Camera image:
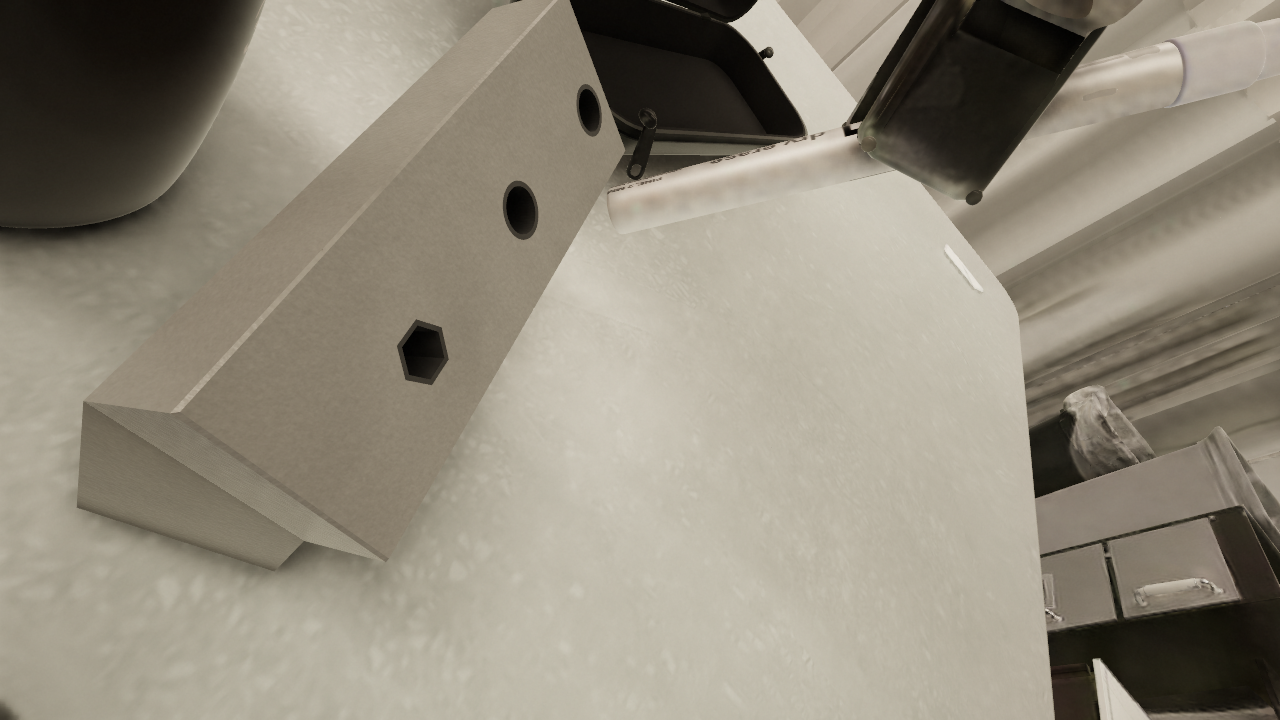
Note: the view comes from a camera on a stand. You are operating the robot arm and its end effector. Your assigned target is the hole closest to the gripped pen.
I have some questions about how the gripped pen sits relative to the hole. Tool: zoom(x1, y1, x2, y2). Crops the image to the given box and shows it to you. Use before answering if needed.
zoom(420, 80, 810, 470)
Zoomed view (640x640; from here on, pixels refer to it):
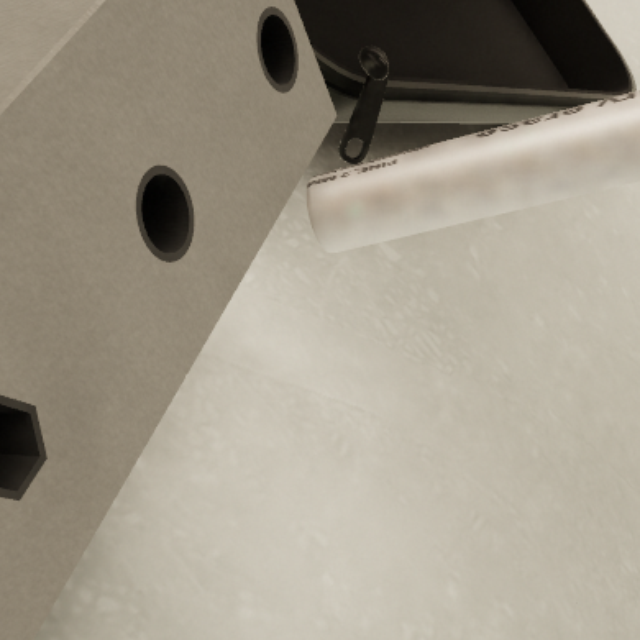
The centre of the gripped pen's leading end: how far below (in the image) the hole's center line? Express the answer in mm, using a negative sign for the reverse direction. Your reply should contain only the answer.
1.8
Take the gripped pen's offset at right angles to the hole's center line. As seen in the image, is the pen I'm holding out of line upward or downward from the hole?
downward
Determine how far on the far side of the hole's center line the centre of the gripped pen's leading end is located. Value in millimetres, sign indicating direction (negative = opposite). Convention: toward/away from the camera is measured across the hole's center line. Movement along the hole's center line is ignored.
0.2
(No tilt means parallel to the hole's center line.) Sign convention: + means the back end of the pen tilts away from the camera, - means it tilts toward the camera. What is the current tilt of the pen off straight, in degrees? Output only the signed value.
+12
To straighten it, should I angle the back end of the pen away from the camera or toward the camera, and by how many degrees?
Toward the camera, 12 degrees
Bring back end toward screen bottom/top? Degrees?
Toward screen bottom, 9°
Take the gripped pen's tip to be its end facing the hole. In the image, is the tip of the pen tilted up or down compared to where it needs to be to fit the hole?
down
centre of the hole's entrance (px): (166, 214)
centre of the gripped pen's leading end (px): (318, 216)
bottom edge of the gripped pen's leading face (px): (327, 254)
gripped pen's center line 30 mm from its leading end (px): (548, 158)
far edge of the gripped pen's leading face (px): (329, 216)
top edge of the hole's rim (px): (161, 174)
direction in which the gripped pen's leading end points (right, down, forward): [-0.94, 0.16, 0.29]
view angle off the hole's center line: 53°
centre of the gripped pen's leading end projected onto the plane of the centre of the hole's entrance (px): (168, 227)
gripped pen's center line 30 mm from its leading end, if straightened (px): (543, 198)
